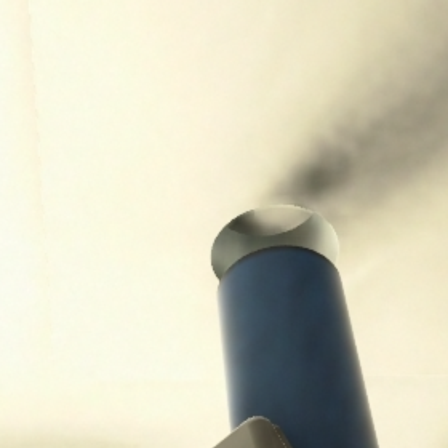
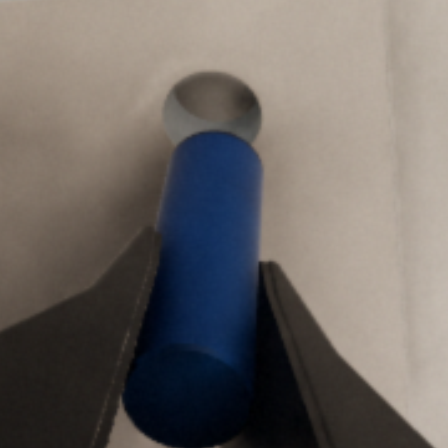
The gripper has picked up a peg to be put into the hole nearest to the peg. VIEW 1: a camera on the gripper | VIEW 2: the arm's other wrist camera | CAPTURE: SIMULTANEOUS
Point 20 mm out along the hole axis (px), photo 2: (203, 178)
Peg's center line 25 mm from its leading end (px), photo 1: (304, 445)
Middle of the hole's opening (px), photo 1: (274, 255)
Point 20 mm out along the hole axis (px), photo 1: (291, 363)

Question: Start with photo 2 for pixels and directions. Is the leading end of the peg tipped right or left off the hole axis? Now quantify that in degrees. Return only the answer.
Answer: 0°
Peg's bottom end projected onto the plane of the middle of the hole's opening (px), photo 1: (270, 232)

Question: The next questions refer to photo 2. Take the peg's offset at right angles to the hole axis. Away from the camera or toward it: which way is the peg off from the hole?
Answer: away

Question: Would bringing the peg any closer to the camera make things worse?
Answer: No
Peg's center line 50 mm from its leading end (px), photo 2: (187, 399)
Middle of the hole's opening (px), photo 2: (211, 116)
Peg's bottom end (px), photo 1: (279, 290)
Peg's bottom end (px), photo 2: (215, 171)
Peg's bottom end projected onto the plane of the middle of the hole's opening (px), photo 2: (219, 137)
